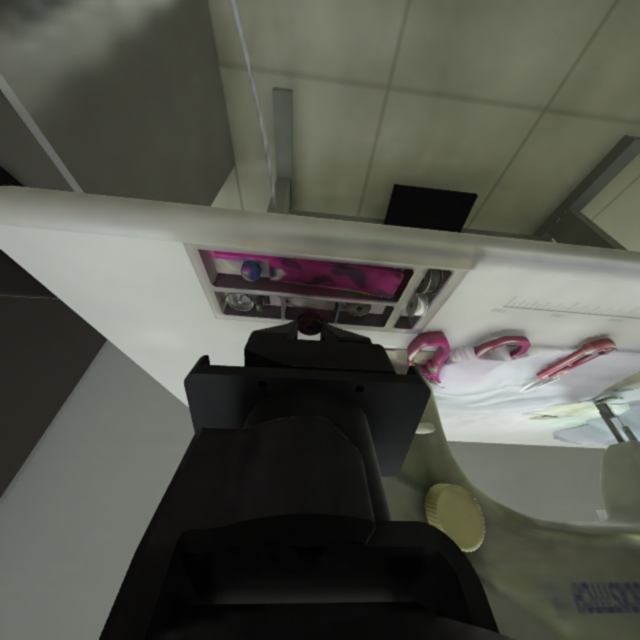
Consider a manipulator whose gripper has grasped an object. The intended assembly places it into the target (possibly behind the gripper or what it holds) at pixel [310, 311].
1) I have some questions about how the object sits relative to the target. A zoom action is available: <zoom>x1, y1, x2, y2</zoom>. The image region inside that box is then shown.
<zoom>250, 260, 350, 360</zoom>
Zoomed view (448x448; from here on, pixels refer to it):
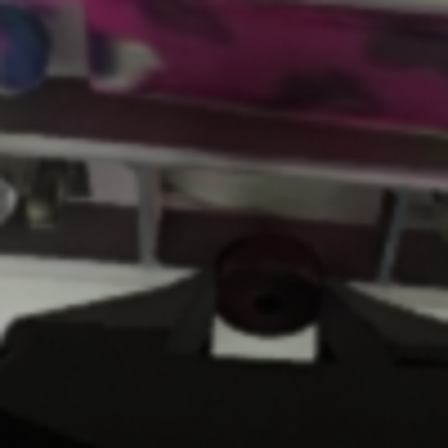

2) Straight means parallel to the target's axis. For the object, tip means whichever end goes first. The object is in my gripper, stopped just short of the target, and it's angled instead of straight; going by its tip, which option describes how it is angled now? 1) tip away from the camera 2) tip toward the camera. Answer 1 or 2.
1

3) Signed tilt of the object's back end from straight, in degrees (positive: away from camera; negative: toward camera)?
-6°

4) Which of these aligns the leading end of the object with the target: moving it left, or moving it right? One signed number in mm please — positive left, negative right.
0.5

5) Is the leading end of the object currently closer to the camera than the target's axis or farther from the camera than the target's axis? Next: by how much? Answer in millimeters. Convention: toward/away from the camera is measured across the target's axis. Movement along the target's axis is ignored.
Farther, 7.7 mm
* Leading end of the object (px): (269, 269)
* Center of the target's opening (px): (269, 228)
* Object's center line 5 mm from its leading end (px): (268, 289)
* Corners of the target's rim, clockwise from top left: (146, 165), (401, 186), (377, 284), (151, 266)
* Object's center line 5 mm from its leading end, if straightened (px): (268, 291)
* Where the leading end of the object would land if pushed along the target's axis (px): (270, 254)
